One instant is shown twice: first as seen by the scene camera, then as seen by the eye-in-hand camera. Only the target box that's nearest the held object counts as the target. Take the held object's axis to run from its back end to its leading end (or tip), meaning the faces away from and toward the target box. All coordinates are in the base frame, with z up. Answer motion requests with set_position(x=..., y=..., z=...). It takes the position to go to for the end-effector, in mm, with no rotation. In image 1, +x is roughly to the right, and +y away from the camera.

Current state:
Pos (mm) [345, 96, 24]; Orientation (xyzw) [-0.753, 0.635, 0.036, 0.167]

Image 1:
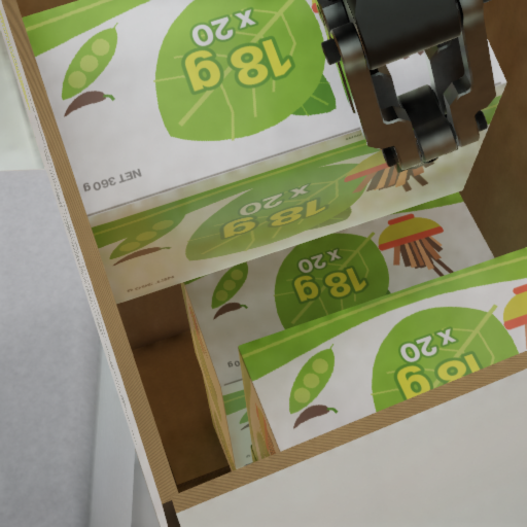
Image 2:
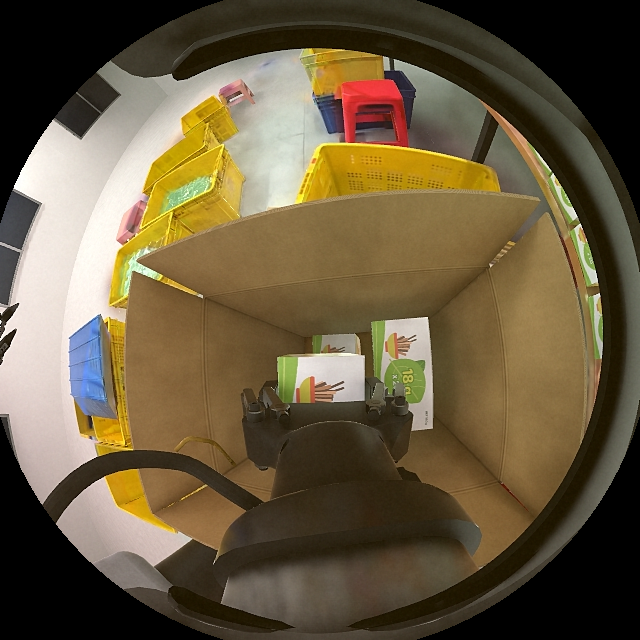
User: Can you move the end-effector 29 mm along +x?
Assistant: set_position(x=374, y=96, z=24)
